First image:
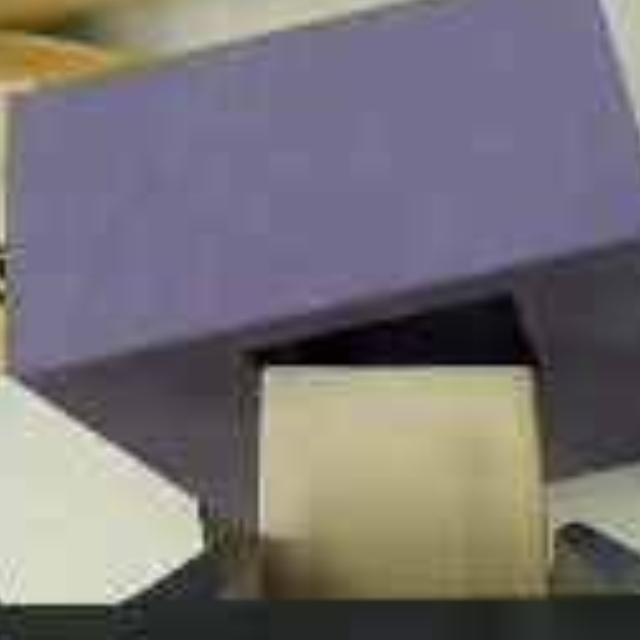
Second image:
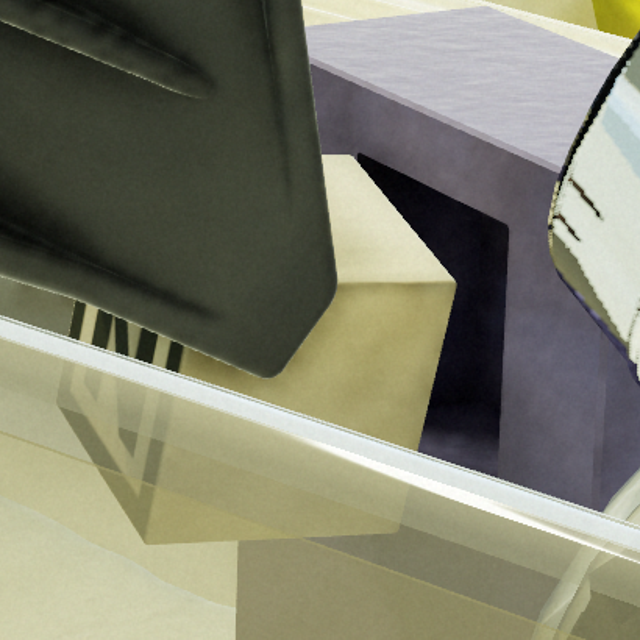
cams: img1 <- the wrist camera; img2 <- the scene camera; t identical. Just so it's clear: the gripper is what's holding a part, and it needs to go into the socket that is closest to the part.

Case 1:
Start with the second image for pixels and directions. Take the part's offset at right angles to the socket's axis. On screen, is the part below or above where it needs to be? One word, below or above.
below
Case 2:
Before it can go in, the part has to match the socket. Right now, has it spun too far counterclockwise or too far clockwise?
clockwise
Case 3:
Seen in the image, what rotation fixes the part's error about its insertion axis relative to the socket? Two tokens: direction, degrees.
anticlockwise 12
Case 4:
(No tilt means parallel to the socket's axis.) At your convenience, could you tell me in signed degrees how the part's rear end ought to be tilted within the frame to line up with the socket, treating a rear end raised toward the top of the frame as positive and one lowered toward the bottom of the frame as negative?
-7°
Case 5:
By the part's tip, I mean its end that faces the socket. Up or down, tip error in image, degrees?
Down 7°
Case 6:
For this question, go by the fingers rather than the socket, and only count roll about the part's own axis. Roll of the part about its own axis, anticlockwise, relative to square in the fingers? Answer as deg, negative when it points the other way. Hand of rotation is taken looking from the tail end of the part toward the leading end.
-1
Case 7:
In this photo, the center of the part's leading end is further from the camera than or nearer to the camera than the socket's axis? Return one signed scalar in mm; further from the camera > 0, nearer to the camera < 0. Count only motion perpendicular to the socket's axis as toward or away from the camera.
+2.2
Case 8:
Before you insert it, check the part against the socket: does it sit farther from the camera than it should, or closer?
Farther
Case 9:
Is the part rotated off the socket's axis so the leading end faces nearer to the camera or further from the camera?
nearer
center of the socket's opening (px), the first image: (401, 361)
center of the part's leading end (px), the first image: (395, 413)
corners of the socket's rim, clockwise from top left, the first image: (241, 352), (510, 291), (540, 369), (307, 420)
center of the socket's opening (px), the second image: (425, 327)
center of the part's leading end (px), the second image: (376, 341)
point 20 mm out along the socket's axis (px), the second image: (266, 353)
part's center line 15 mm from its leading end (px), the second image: (249, 344)
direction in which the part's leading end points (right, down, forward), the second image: [0.88, 0.00, 0.47]
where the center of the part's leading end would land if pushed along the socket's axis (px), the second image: (415, 335)
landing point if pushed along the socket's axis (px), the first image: (388, 367)
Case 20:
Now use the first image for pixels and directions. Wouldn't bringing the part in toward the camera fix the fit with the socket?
Yes
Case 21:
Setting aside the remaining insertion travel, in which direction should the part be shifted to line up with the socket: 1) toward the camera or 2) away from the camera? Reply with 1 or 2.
1
